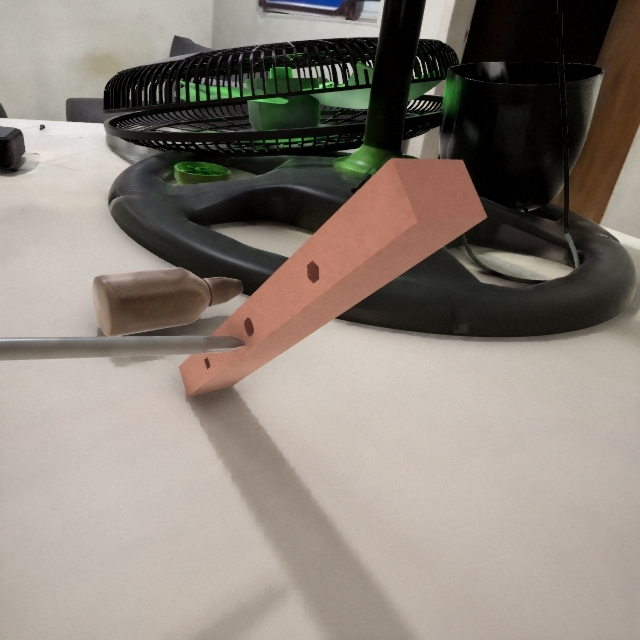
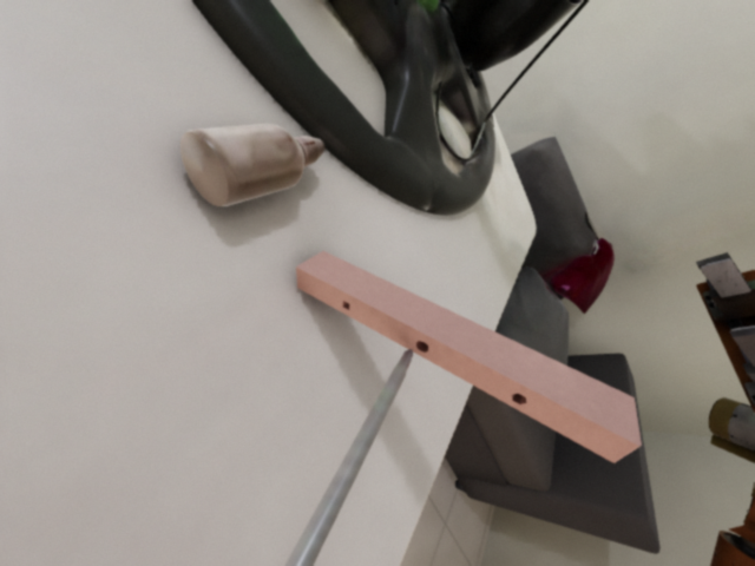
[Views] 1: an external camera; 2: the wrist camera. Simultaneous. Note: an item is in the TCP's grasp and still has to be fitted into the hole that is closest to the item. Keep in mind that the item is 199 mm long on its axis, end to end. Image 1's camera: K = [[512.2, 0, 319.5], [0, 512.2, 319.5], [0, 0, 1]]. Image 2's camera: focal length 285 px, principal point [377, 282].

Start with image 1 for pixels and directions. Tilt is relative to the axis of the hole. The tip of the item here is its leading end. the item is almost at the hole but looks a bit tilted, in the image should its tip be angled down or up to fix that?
its tip should be angled up.

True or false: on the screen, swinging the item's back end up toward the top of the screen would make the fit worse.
True

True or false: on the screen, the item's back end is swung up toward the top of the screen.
True

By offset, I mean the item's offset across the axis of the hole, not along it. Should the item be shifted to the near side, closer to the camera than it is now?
Yes

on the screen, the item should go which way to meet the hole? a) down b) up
b

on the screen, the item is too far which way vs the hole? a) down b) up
a

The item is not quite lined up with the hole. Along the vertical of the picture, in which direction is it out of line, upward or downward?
Downward

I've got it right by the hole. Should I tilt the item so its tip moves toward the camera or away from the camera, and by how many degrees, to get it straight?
Tip toward the camera, 4°
